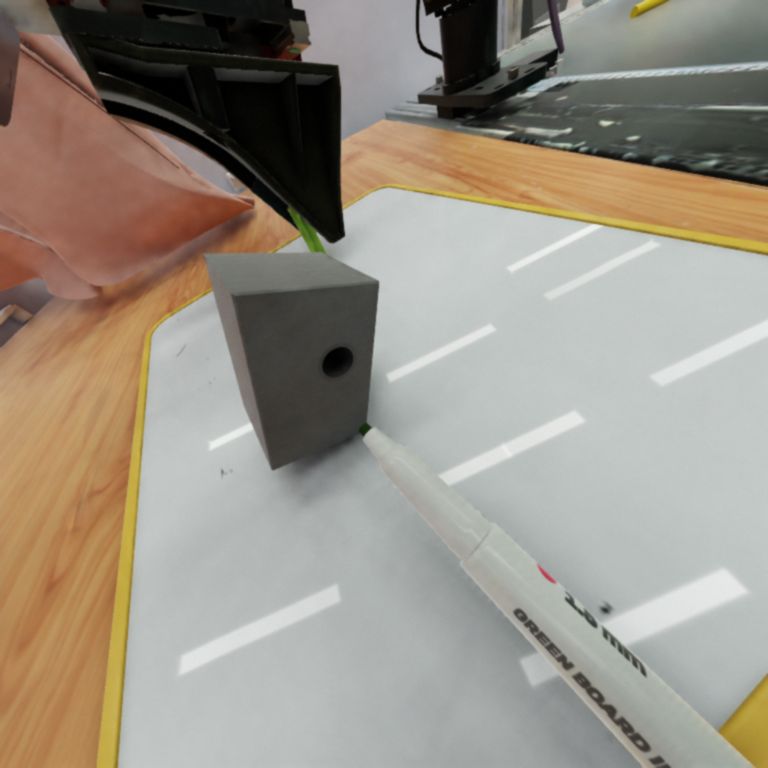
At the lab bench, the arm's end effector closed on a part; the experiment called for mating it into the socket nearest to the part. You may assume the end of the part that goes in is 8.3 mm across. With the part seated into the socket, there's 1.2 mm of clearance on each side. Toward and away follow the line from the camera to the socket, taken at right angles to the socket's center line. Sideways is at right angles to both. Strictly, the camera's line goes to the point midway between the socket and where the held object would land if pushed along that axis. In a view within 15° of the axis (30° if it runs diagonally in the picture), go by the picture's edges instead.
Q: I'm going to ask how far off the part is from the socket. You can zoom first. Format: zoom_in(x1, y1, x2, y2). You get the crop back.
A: zoom_in(240, 310, 460, 530)
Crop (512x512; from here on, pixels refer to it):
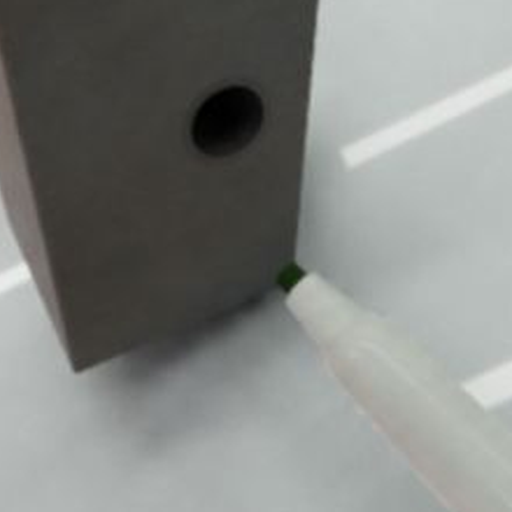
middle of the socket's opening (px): [228, 122]
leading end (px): [287, 273]
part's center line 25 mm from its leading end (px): [475, 465]
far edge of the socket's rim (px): [247, 144]
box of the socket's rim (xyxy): [191, 86, 263, 157]
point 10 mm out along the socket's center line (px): [267, 160]
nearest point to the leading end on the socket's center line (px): [342, 236]
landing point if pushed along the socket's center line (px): [180, 148]
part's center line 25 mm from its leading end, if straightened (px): [456, 473]
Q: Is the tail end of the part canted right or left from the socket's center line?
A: right
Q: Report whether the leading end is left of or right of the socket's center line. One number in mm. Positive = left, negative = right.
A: 7.0
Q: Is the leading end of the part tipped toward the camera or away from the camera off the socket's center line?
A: toward
